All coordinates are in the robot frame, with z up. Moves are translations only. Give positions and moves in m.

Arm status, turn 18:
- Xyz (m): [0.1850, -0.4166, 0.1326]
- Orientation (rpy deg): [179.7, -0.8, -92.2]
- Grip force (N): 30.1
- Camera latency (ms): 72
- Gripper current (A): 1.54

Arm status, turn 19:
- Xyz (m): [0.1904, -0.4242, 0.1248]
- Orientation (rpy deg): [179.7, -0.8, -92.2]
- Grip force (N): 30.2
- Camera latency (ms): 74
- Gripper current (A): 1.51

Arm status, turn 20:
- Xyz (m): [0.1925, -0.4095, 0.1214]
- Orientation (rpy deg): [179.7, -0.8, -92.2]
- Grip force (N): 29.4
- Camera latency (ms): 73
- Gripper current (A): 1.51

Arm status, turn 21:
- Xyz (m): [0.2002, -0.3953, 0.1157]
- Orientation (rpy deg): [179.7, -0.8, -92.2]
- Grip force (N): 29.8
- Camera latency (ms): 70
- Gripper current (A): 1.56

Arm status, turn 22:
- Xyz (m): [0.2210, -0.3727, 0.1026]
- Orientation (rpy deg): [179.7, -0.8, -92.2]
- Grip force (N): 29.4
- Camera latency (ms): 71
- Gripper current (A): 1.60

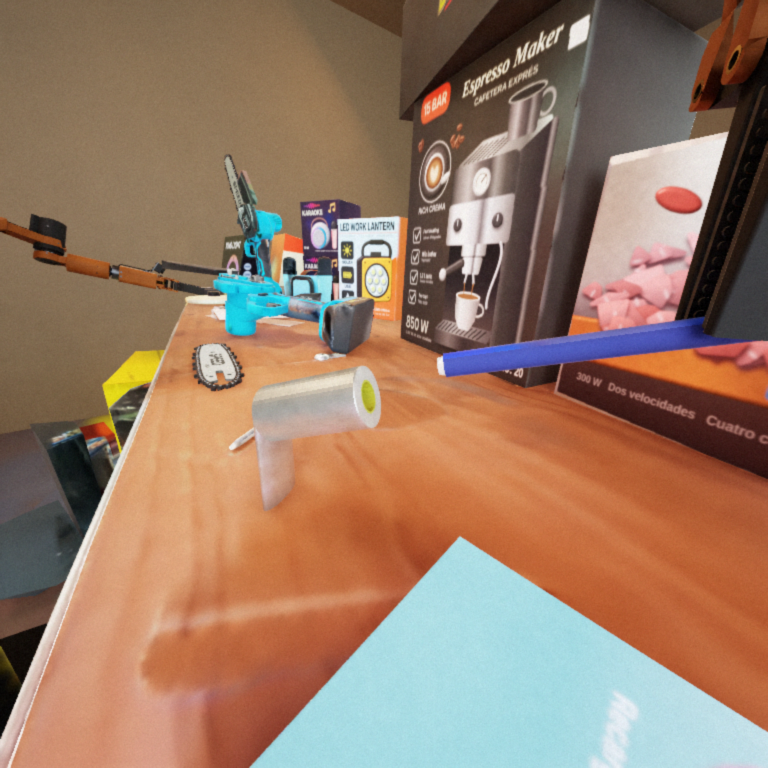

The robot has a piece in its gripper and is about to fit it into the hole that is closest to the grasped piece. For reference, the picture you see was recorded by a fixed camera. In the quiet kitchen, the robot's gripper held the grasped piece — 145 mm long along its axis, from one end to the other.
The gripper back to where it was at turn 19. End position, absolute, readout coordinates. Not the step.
[0.1904, -0.4242, 0.1248]
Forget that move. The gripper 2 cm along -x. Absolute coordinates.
[0.2010, -0.3727, 0.1026]
